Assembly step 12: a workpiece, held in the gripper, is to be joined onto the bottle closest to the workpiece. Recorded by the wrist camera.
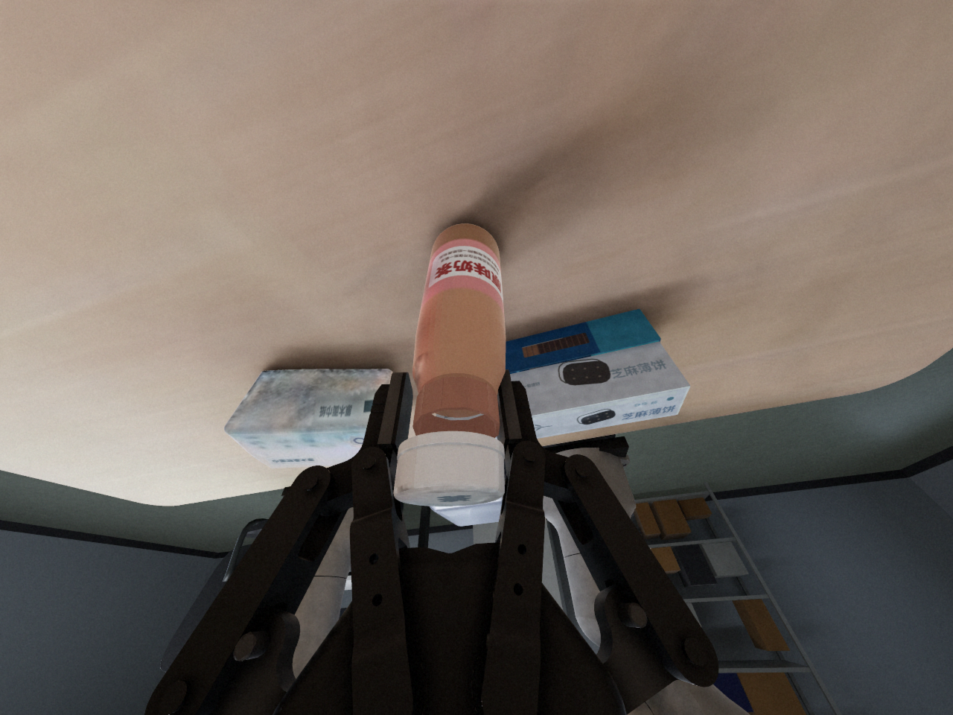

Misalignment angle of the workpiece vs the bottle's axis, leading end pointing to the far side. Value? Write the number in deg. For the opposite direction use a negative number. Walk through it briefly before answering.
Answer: Leading end at (452, 449)
10 mm back along its center line: (451, 476)
If it were straight, that would be at (451, 475)
The difference has a component of 1.2 px to the far side
At about 1.0 px/mm, that's 1.2 / 1.0 = 1.2 mm
Its back end leans asin(1.2 / 10) = 7° that way, so its leading end points to the near side
=> -7

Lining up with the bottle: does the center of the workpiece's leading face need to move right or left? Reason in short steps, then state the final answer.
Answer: Leading end at (452, 449), bottle at (456, 431)
Gap along the axis ≈ 6.6 mm
Pushed straight on, it lands at (452, 434)
Its miss has a component of 4.5 px left
Scale that way ≈ 2.47 px/mm
Offset = 4.5 / 2.47 = 1.8 mm
=> right

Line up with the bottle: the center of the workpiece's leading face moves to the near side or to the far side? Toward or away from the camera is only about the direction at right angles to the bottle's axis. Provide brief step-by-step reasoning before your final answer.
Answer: Leading end at (452, 449), bottle at (456, 431)
Gap along the axis ≈ 6.6 mm
Pushed straight on, it lands at (452, 434)
Its miss has a component of 3.1 px to the far side
Scale that way ≈ 1.19 px/mm
Offset = 3.1 / 1.19 = 2.6 mm
=> near side

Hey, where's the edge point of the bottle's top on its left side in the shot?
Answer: (412, 431)

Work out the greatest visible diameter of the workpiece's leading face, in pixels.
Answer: 105

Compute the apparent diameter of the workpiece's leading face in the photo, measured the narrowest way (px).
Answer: 34
